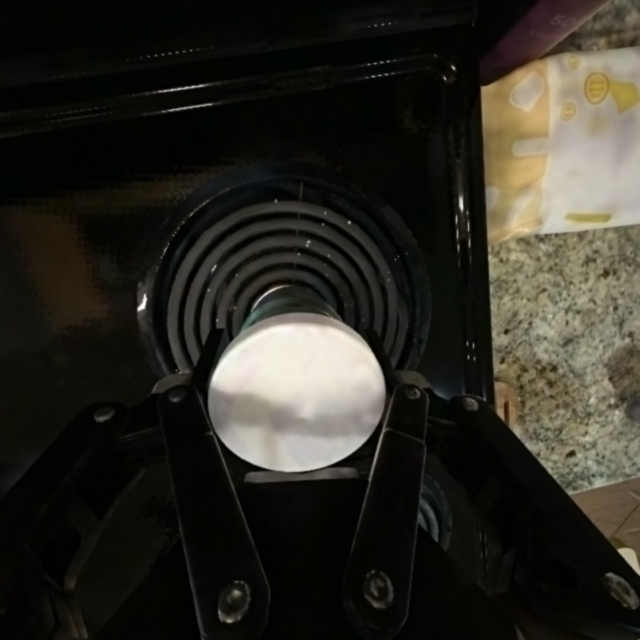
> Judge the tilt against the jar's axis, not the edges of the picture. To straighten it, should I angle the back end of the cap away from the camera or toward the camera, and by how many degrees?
Toward the camera, 8 degrees

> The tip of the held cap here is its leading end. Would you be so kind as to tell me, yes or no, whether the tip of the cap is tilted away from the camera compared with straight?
No
